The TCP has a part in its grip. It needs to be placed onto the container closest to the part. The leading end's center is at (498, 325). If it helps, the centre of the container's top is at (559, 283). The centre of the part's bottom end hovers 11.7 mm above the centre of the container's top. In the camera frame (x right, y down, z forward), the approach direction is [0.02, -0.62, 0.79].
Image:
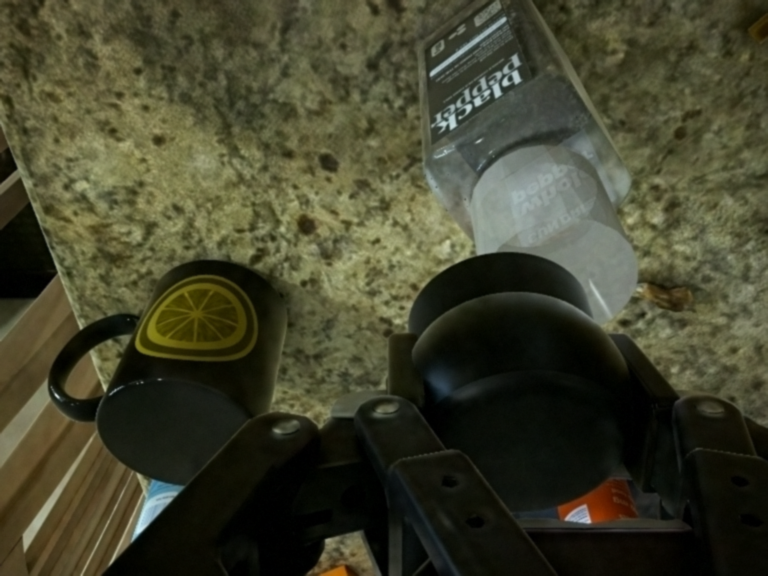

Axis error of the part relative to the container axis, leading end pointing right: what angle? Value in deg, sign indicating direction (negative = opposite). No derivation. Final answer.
-1
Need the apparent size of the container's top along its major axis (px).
160
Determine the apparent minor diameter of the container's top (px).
119
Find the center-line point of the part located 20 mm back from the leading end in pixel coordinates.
(508, 380)
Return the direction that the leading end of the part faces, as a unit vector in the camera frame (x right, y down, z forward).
[0.01, -0.61, 0.79]
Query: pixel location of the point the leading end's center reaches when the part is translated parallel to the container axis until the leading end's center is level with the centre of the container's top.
(493, 297)
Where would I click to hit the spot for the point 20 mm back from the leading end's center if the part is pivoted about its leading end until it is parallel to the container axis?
(507, 380)
